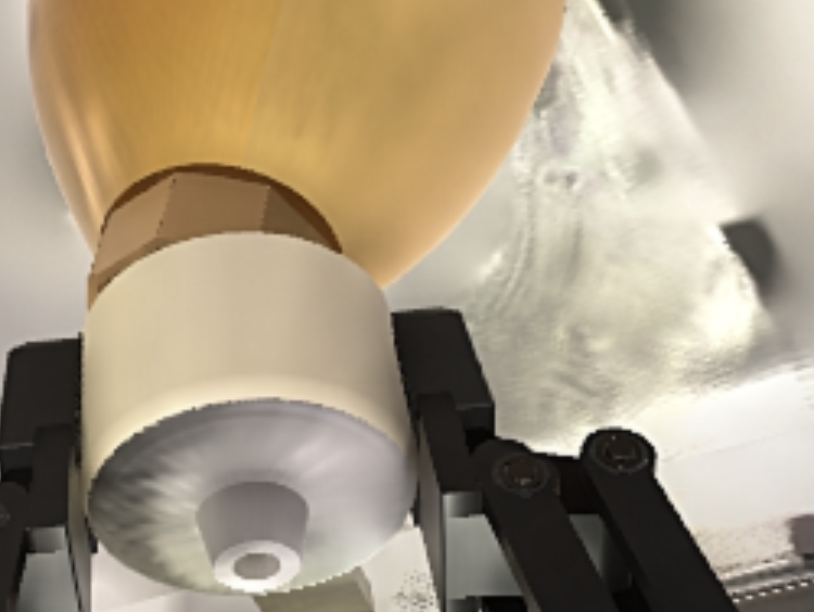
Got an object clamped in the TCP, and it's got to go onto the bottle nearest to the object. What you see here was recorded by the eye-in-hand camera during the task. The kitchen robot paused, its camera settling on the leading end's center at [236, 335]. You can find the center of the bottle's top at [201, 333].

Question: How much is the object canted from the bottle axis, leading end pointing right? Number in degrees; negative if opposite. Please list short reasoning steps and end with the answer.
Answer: Leading end at [236, 335]
30 mm back along its center line: [255, 558]
If it were straight, that would be at [191, 541]
The difference has a component of 66.0 px right
At about 9.81 px/mm, that's 66.0 / 9.81 = 6.7 mm
Its rear end leans asin(6.7 / 30) = 13° that way, so its leading end points left
So: -13
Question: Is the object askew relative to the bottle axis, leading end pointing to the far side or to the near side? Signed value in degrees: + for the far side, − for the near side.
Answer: -2
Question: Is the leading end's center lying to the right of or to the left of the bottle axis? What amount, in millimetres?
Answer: Right, 4.3 mm
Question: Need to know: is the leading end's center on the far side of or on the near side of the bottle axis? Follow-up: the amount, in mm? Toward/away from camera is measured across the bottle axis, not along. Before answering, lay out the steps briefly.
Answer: Leading end at [236, 335], bottle at [201, 333]
Gap along the axis ≈ 5.8 mm
Pushed straight on, it lands at [244, 302]
Its miss has a component of 40.7 px to the near side
Scale that way ≈ 5.89 px/mm
Offset = 40.7 / 5.89 = 6.9 mm
So: Near side, 6.9 mm
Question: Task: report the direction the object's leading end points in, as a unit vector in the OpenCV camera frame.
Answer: [-0.04, -0.60, 0.80]
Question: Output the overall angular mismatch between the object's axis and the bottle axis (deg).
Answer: 13 degrees
